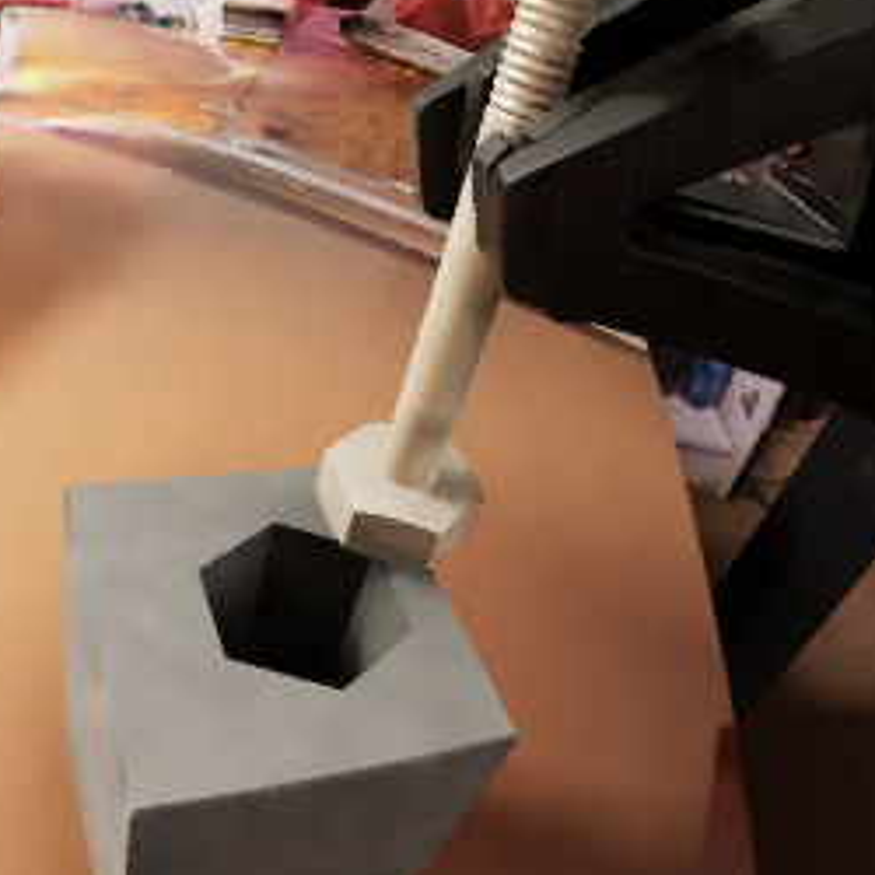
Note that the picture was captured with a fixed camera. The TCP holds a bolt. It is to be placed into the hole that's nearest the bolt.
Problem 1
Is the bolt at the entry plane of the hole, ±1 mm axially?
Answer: Yes
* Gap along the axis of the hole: 0.4 mm
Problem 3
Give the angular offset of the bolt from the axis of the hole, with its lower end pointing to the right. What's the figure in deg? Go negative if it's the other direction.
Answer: 0
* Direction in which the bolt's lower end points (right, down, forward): [-0.17, 0.72, 0.68]
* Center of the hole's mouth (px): x=306, y=600
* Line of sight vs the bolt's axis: 49°
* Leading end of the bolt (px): x=392, y=514
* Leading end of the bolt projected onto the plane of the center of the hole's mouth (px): x=391, y=517
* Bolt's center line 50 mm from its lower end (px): x=544, y=44
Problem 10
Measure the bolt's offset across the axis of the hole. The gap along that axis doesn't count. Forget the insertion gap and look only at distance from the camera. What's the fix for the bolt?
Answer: Move it toward the camera.
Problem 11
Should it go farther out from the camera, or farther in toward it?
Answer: Farther in toward the camera, 14.9 mm.
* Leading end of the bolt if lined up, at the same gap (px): x=306, y=597
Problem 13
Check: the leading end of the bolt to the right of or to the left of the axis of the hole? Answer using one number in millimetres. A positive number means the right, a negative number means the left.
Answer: 5.4
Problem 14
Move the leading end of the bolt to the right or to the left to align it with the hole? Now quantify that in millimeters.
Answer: Left, 5.4 mm
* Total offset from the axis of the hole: 15.9 mm
